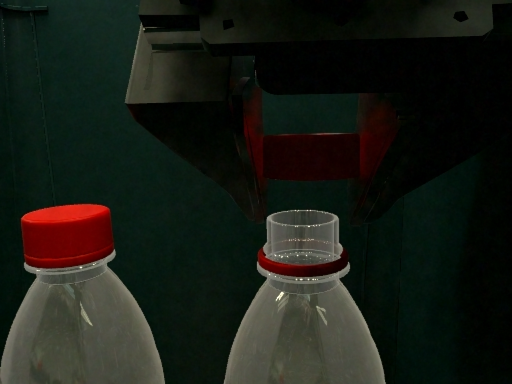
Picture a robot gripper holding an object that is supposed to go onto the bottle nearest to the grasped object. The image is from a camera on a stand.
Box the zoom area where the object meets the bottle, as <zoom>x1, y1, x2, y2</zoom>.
<zoom>230, 100, 400, 270</zoom>
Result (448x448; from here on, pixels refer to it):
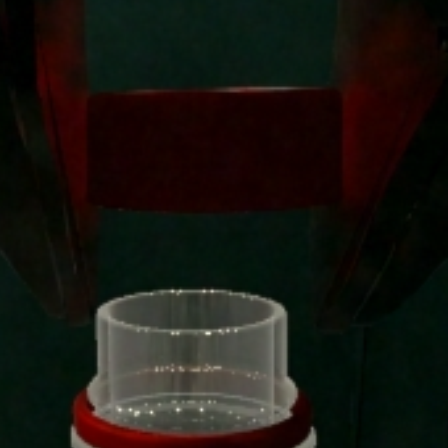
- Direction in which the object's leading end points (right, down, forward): [0.03, 0.99, 0.14]

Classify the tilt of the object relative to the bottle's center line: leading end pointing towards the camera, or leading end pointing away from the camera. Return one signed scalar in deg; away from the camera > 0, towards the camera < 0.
-1.3
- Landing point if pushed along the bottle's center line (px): (213, 318)
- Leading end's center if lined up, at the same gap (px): (189, 193)
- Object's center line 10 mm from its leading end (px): (212, 117)
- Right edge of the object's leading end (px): (343, 196)
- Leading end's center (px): (213, 198)
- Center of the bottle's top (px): (190, 308)

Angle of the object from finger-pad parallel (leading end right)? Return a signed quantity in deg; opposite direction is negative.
0.6
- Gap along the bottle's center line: 15.3 mm
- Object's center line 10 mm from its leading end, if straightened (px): (212, 117)
